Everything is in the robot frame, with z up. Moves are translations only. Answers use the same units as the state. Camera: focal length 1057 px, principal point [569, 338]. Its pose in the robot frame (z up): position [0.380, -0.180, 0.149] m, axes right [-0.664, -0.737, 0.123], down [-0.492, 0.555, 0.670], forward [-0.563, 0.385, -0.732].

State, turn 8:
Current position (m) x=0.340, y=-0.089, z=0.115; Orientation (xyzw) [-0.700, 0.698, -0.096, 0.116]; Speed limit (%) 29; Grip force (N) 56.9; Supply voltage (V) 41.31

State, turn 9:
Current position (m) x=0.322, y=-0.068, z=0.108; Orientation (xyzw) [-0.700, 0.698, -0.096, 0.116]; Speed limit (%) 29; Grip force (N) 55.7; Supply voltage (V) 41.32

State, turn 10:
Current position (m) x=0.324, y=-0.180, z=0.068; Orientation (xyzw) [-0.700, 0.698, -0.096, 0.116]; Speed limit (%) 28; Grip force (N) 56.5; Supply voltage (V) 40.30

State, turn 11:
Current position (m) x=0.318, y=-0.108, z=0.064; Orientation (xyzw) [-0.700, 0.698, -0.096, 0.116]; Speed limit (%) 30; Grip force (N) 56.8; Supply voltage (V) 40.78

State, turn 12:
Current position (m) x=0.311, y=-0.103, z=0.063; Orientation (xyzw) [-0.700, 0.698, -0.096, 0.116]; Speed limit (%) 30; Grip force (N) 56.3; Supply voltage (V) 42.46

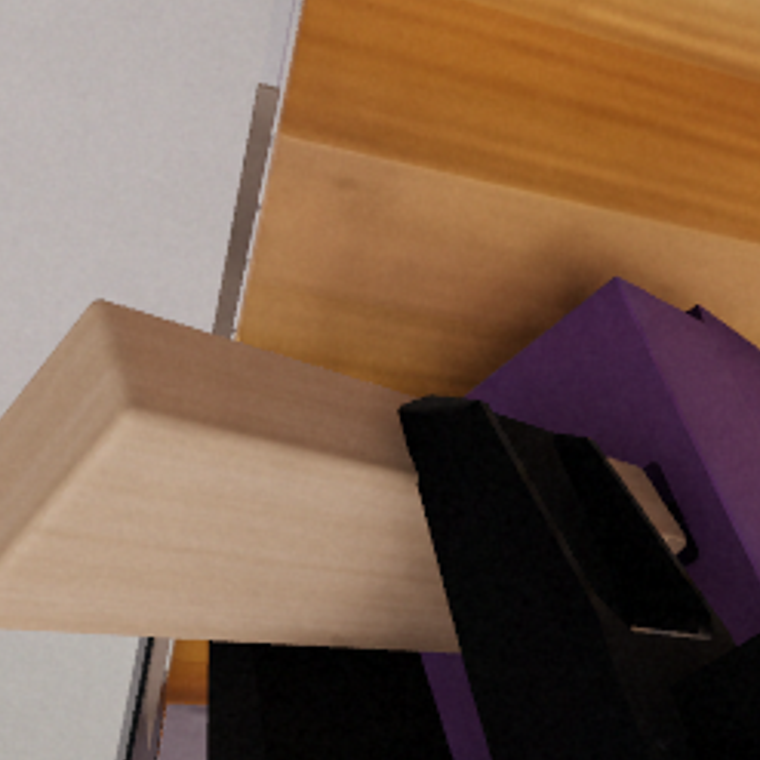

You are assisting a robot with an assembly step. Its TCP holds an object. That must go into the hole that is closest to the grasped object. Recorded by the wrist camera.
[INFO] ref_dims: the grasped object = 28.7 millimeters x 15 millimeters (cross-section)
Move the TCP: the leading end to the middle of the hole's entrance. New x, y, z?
x=0.311, y=-0.103, z=0.062

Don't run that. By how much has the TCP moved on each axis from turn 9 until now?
x=-0.011, y=-0.035, z=-0.045

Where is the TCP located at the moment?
x=0.311, y=-0.103, z=0.063
